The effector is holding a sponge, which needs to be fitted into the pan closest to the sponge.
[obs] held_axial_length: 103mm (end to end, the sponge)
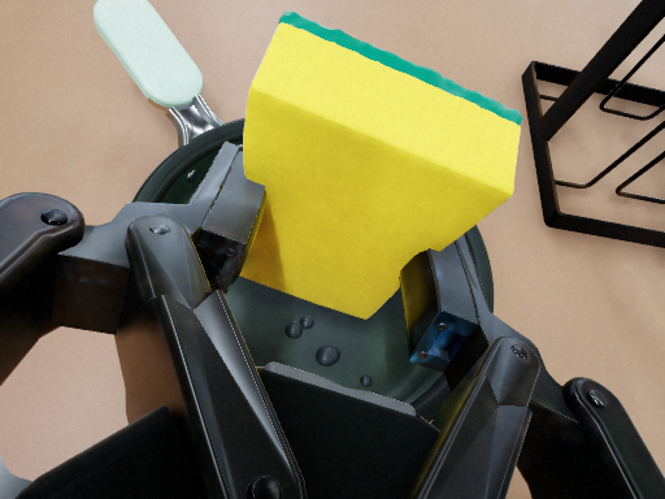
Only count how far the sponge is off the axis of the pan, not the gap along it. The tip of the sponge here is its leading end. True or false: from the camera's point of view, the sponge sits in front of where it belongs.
True
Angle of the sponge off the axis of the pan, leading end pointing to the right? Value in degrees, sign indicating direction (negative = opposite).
-7
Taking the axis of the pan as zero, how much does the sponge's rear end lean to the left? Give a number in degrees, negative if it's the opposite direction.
-7
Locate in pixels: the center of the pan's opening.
[316, 253]
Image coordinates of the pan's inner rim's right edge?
[480, 310]
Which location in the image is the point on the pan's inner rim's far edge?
[358, 130]
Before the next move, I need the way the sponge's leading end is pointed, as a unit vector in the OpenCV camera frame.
[-0.30, 0.42, 0.85]
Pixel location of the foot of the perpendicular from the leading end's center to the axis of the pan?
[317, 249]
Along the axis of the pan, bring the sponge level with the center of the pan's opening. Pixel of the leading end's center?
[306, 272]
